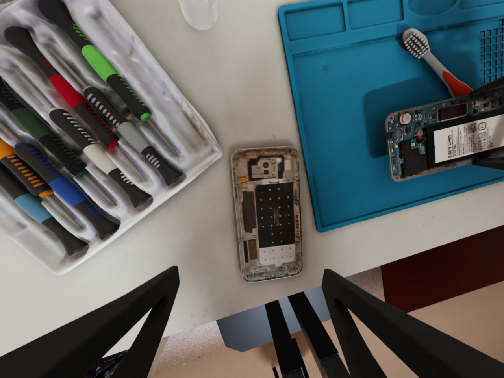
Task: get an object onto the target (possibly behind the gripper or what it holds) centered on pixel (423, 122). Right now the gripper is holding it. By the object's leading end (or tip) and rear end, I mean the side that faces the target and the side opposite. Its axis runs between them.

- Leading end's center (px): (453,133)
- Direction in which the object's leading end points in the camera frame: [-0.07, -0.15, 0.99]
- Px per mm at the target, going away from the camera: 0.8
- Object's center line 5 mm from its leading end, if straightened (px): (460,132)
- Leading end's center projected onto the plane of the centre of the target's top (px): (426,137)
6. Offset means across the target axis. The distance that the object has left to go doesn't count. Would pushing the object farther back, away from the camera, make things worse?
Yes
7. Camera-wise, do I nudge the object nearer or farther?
nearer
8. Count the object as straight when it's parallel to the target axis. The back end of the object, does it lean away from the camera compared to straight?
No
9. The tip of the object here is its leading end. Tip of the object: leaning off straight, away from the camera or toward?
Away
